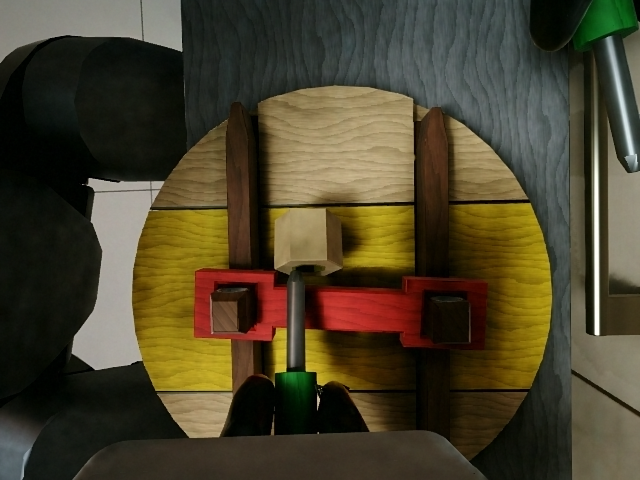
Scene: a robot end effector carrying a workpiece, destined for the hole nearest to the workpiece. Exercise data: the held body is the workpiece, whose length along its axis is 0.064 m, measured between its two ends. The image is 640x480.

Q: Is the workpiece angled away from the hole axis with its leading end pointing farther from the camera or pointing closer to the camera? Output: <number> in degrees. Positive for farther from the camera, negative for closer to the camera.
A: 1

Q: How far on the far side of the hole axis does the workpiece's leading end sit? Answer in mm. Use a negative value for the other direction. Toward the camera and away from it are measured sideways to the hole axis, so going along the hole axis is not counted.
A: -3

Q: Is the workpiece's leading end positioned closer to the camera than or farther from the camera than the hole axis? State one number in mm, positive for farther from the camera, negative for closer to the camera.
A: -3
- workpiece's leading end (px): (295, 271)
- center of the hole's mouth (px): (308, 268)
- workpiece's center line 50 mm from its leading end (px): (296, 406)
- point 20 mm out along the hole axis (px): (309, 318)
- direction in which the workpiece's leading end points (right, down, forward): [-0.02, -0.94, 0.34]
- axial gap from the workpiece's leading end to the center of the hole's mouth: 2 mm
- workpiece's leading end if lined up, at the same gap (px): (308, 272)
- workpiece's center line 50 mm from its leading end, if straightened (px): (296, 406)
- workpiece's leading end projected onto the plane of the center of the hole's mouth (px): (295, 267)
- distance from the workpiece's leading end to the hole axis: 6 mm
